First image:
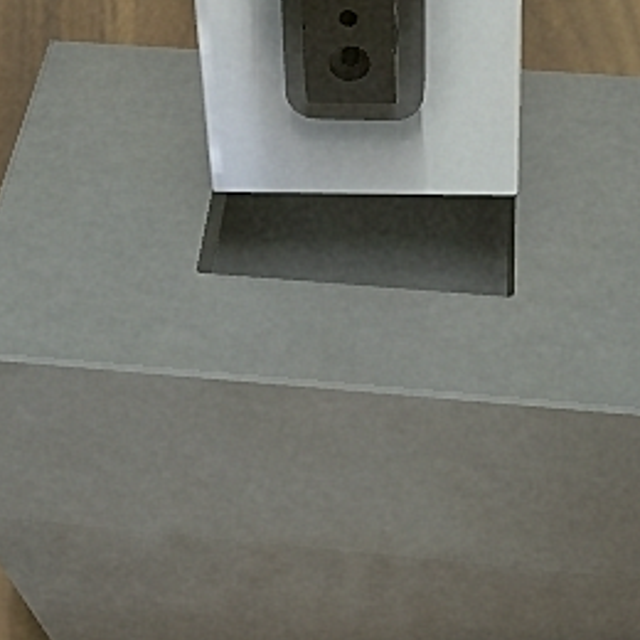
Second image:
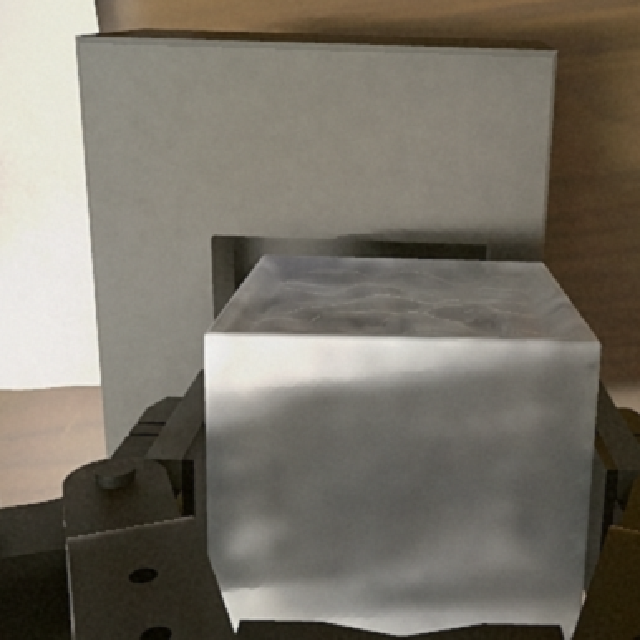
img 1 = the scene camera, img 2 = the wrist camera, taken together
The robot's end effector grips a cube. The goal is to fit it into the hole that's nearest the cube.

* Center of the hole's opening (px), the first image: (364, 182)
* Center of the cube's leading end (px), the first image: (373, 108)
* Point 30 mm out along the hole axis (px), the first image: (371, 42)
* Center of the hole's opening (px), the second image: (349, 364)
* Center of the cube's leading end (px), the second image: (400, 386)
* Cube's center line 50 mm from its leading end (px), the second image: (398, 511)
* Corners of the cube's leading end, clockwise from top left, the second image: (262, 254), (544, 261), (530, 510), (263, 505)
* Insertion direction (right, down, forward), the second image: [0.04, -0.27, 0.96]
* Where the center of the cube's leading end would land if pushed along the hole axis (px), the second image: (402, 369)
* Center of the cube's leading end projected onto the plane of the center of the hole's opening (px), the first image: (371, 144)
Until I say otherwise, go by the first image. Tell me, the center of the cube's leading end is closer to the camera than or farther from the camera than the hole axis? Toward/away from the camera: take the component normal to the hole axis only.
Farther
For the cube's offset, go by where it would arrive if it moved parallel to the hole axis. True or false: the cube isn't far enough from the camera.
False
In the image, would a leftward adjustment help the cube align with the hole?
Yes
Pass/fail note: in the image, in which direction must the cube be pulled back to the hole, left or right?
Left
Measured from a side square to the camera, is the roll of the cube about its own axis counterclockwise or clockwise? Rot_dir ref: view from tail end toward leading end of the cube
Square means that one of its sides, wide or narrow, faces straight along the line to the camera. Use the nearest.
Clockwise
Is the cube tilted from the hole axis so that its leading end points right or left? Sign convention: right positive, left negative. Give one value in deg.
+4.3
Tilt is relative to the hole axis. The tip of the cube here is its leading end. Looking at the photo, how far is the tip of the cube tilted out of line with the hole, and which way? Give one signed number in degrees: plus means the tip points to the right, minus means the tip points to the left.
4.3°
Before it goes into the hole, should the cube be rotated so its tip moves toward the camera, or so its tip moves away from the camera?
It should be rotated so its tip moves away from the camera.
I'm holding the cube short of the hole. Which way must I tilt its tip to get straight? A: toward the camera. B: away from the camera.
B
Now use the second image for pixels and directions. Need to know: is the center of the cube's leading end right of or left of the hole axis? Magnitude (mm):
Right, 10.9 mm
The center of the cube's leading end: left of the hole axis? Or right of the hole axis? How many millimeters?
Right, 10.9 mm
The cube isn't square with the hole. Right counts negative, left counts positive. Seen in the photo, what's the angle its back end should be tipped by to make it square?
2.4°
